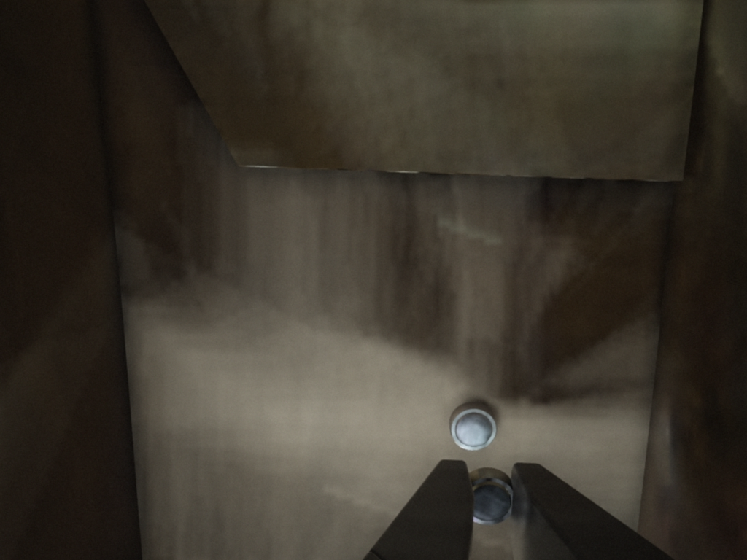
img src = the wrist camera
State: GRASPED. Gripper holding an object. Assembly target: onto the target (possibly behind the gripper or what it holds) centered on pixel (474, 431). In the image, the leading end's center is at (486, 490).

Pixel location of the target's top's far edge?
(478, 452)
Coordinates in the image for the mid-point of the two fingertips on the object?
(479, 492)
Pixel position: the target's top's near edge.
(469, 409)
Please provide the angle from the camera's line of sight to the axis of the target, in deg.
27
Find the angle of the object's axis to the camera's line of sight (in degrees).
32
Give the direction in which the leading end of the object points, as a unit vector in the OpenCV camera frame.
[0.06, -0.24, 0.97]
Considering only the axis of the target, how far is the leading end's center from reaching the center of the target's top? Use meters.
0.0173 m
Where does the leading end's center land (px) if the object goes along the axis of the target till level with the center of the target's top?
(475, 440)
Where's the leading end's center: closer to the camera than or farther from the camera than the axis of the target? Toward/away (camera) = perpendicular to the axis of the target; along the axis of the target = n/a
Farther
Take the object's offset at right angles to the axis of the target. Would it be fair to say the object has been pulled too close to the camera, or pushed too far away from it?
pushed
